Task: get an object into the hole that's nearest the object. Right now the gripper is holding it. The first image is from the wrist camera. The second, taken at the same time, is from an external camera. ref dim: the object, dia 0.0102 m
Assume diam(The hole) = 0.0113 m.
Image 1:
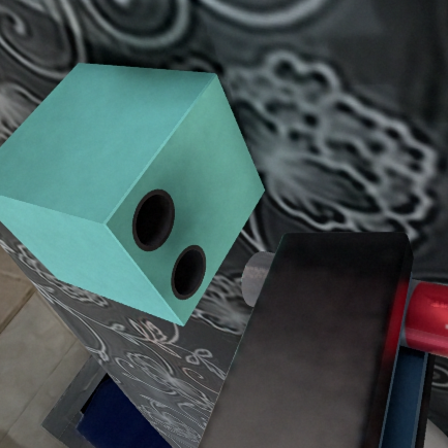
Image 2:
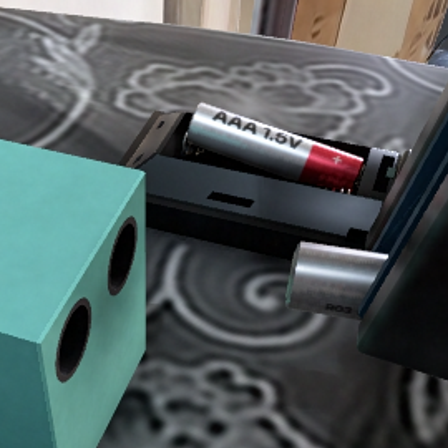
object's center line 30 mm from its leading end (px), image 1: [416, 314]
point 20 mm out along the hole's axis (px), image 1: [232, 240]
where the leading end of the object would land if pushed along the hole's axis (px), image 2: [119, 232]
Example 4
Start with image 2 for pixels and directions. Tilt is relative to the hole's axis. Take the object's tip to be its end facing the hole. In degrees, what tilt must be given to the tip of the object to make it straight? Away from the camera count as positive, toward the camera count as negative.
+5°
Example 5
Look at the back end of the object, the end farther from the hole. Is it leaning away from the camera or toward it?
Away
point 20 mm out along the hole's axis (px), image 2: [237, 285]
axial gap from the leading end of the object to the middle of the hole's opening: 2.80 cm
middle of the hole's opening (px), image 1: [154, 220]
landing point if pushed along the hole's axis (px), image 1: [141, 244]
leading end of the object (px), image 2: [289, 274]
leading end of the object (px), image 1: [255, 278]
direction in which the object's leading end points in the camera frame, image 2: [-0.97, -0.19, 0.18]
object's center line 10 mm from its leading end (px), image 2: [356, 285]
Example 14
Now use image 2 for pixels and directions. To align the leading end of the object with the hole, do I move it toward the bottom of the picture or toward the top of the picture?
down
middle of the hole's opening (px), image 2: [122, 256]
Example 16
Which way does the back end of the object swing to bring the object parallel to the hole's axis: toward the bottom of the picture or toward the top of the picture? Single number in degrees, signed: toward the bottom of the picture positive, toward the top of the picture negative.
5
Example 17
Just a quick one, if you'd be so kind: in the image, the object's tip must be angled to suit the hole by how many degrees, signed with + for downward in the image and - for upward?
-5°
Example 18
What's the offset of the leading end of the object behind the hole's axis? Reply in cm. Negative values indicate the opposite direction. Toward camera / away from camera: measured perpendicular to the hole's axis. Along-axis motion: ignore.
-0.48
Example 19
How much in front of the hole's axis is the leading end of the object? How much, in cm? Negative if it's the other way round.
0.48
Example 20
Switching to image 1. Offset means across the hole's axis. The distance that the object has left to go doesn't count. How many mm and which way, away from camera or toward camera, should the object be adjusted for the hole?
1.9 mm away from the camera.
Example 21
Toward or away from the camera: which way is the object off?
Toward the camera
